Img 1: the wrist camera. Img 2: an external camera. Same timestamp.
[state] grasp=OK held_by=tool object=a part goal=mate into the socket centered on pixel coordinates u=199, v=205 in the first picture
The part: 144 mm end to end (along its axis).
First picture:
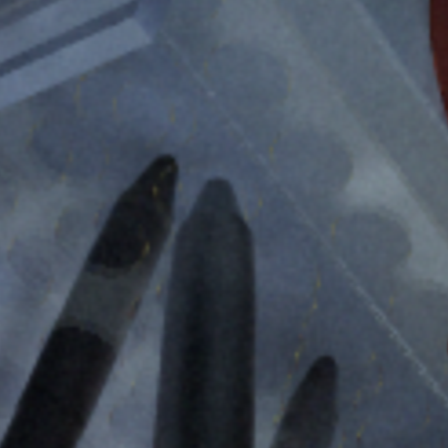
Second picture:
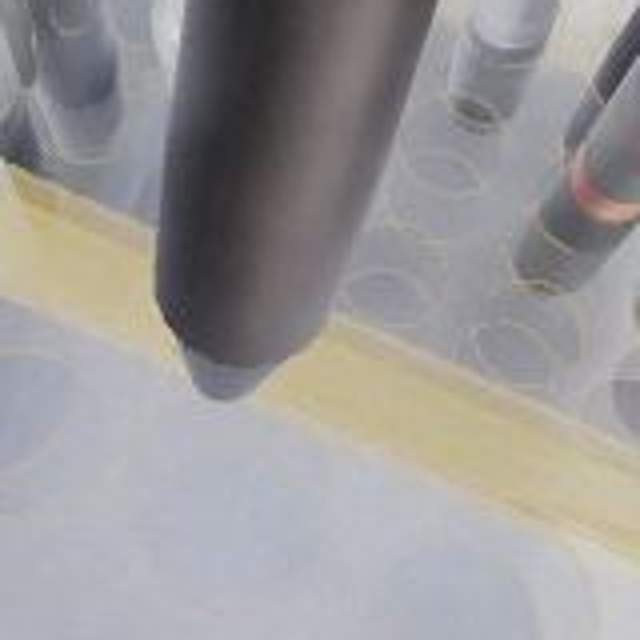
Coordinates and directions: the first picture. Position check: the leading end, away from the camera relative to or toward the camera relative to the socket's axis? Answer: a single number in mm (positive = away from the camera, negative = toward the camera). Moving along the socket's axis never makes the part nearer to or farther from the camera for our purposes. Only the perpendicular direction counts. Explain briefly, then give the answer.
Leading end at (217, 185), socket at (199, 205)
Gap along the axis ≈ 2.1 mm
Pushed straight in, it lands at (221, 175)
Its miss has a component of 35.5 px toward the camera
Scale that way ≈ 5.56 px/mm
Offset = 35.5 / 5.56 = 6.4 mm
Answer: -6.4
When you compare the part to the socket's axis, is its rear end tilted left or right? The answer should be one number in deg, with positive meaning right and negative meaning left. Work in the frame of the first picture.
9
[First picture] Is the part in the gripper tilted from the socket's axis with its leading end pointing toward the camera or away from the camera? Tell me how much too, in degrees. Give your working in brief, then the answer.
Leading end at (217, 185)
30 mm back along its center line: (209, 327)
If it were straight, that would be at (159, 352)
The difference has a component of 33.8 px toward the camera
At about 5.83 px/mm, that's 33.8 / 5.83 = 5.8 mm
Its rear end leans asin(5.8 / 30) = 11° that way, so its leading end points away from the camera
Answer: Away, 11 deg
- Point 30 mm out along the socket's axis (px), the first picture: (141, 369)
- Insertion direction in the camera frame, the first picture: [0.17, -0.65, 0.74]
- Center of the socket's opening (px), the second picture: (229, 490)
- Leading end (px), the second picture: (222, 378)
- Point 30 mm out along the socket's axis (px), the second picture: (227, 412)
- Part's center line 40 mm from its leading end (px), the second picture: (303, 26)
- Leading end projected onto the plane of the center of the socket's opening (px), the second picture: (223, 384)
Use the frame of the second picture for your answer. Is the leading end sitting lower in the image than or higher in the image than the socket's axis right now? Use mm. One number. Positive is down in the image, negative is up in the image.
-6.5
